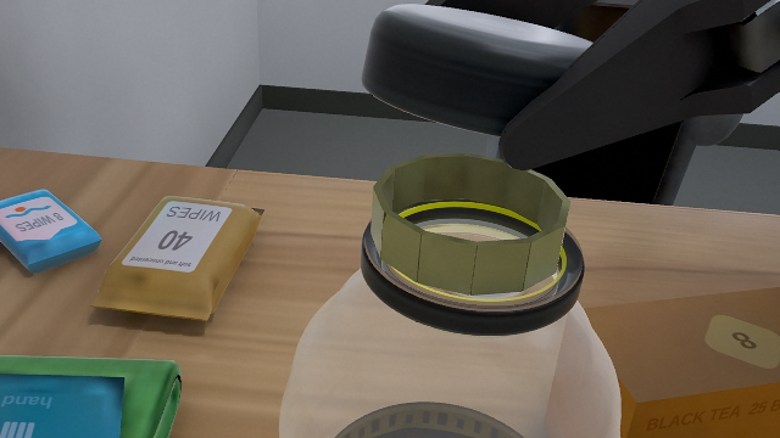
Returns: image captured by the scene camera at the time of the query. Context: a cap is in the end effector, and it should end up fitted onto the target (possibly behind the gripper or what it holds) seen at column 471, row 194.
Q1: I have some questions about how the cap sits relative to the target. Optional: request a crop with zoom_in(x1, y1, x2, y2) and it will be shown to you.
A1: zoom_in(320, 0, 690, 370)
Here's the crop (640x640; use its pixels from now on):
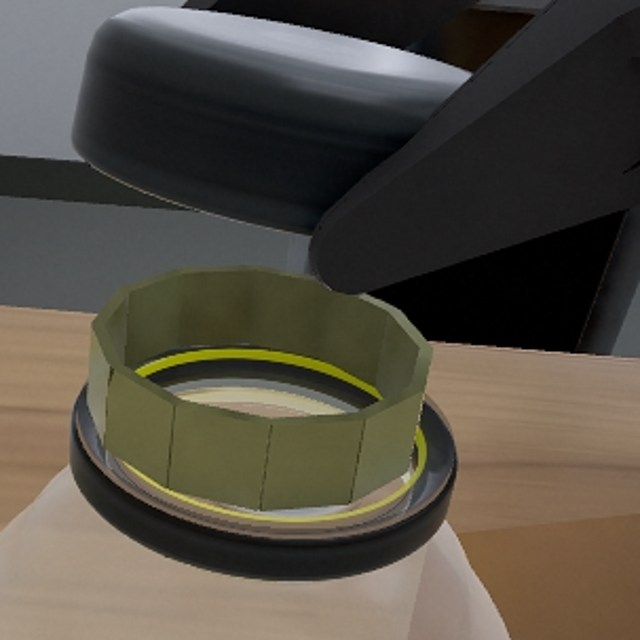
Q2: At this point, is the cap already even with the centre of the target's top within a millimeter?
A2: No
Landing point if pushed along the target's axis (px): (257, 335)
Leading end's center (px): (277, 181)
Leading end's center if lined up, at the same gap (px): (281, 181)
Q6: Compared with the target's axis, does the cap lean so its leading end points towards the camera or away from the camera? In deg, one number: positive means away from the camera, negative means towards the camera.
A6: -9
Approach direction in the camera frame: [-0.06, 0.87, 0.50]
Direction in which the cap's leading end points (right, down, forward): [-0.18, 0.91, 0.36]
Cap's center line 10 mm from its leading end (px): (301, 78)
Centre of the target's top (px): (261, 335)
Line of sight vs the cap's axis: 79°
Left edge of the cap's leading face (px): (71, 137)
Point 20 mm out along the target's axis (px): (285, 151)
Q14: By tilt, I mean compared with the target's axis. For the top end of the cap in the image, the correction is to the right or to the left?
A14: left
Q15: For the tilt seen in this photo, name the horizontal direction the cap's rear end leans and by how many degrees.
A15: Right, 6°
